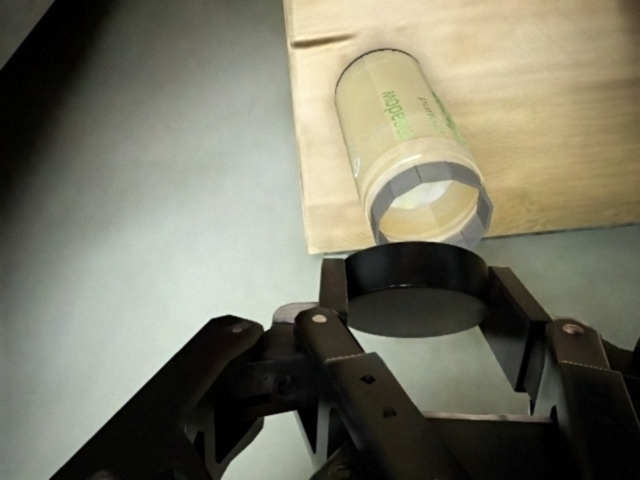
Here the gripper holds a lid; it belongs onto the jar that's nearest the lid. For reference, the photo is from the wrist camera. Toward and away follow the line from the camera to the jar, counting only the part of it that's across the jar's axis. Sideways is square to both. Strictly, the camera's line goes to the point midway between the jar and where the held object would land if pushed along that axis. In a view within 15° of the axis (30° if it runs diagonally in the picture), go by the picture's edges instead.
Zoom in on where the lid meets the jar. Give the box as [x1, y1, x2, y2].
[180, 110, 520, 450]
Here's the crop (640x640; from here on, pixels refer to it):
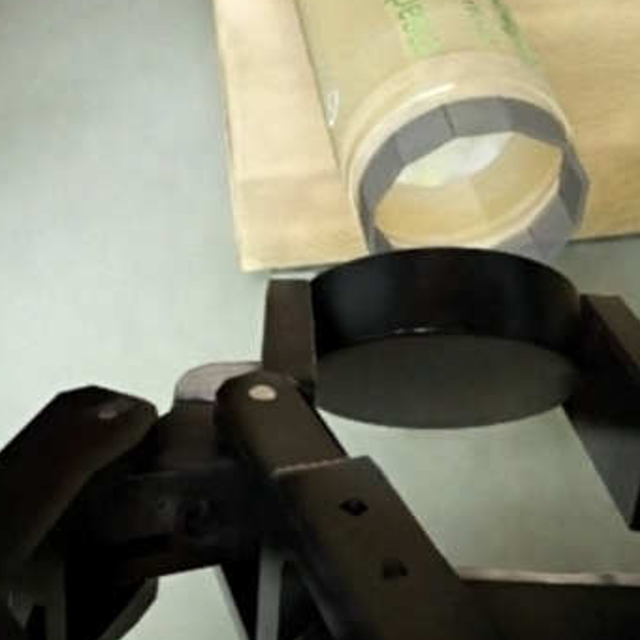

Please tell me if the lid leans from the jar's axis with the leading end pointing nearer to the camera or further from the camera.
Nearer

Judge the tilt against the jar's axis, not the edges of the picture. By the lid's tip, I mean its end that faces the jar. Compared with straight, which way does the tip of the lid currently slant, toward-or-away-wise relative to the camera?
Toward the camera

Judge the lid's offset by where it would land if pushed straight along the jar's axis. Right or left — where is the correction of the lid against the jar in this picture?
Right

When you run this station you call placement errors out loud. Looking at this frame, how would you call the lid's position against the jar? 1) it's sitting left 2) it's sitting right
1

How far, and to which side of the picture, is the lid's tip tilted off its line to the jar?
14.1° to the right

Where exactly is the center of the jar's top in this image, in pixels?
(477, 217)

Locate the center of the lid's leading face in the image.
(433, 310)

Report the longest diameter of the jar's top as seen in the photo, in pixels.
230

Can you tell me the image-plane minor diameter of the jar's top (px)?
161

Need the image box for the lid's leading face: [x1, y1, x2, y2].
[293, 246, 579, 360]

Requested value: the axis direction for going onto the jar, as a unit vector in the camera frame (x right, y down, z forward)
[-0.10, -0.67, 0.73]

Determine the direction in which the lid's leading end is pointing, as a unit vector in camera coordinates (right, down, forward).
[0.04, -0.89, 0.46]

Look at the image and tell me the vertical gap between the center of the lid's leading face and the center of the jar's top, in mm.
21

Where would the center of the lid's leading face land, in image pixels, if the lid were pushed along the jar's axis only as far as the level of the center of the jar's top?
(409, 231)

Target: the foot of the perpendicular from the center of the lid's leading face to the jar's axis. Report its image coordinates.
(507, 295)

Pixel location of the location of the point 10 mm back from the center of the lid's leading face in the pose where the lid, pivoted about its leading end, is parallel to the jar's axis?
(446, 353)
